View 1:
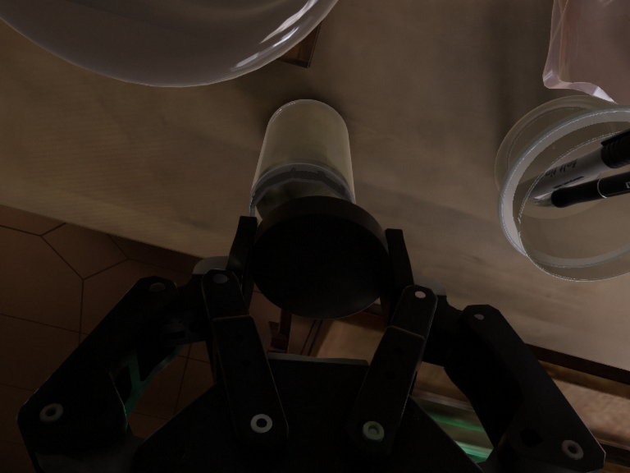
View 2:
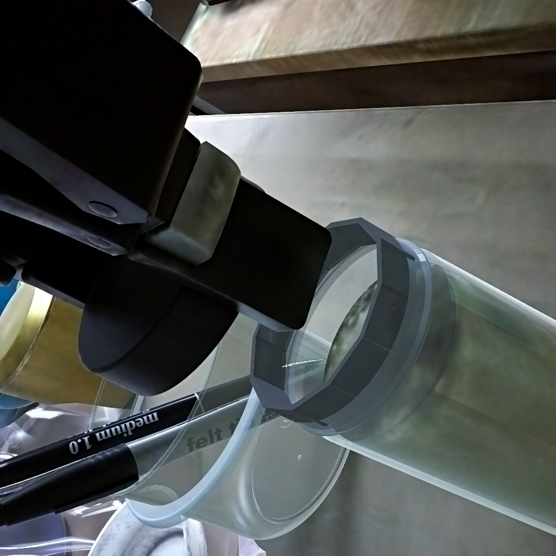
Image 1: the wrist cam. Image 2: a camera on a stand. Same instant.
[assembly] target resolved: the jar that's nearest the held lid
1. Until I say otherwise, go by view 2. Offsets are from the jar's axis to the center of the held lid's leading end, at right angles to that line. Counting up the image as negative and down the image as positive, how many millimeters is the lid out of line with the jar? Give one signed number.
+7 mm
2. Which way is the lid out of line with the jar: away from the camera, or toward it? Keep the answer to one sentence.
It is out of line away from the camera.
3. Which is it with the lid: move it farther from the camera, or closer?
Move it closer to the camera, 7 mm.
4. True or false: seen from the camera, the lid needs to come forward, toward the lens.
True
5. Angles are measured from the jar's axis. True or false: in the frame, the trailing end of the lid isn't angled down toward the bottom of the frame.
True
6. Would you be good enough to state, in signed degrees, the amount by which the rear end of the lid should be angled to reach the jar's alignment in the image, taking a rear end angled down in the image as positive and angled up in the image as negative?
+2.4°
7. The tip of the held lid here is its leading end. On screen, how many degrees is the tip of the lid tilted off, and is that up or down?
2.4°, down
